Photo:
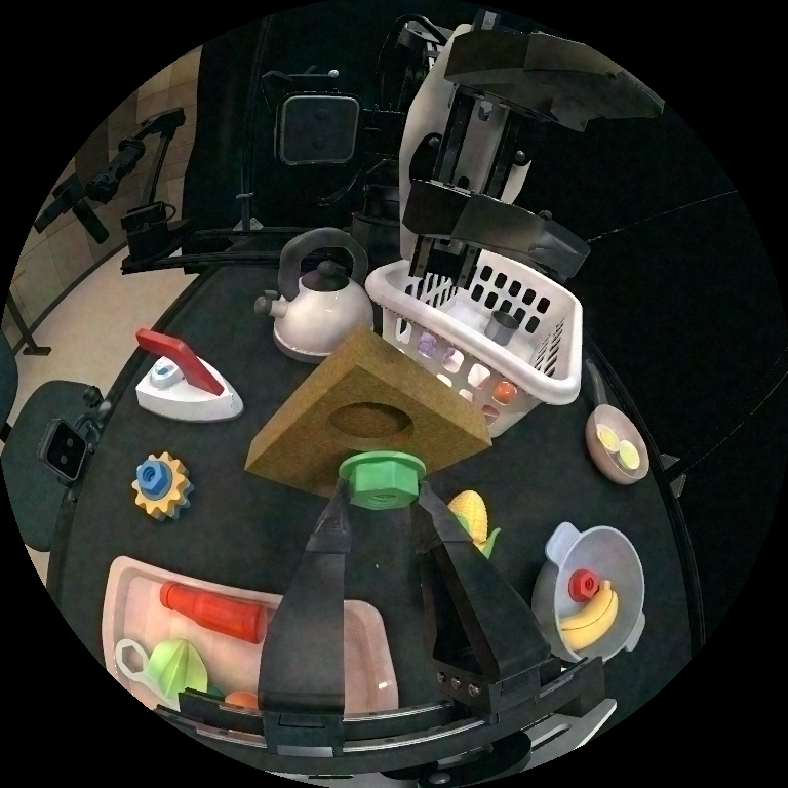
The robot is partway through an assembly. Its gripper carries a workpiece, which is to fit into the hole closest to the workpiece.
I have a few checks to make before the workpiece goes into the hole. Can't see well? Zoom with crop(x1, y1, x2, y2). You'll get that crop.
crop(270, 340, 490, 560)
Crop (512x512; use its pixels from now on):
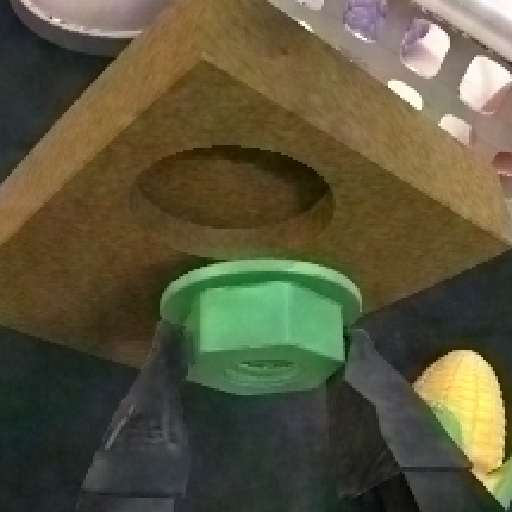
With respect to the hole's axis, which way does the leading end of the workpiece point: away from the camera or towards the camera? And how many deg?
1° away
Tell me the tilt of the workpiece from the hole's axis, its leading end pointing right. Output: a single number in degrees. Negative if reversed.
-1
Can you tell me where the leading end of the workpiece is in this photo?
(260, 305)
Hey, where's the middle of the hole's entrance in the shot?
(231, 210)
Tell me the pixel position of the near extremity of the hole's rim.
(229, 145)
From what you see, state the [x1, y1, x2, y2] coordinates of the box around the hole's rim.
[127, 146, 335, 259]
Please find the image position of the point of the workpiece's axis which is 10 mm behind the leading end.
(262, 359)
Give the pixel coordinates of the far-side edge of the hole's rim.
(232, 259)
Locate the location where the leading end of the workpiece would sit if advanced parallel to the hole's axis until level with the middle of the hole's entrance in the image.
(260, 212)
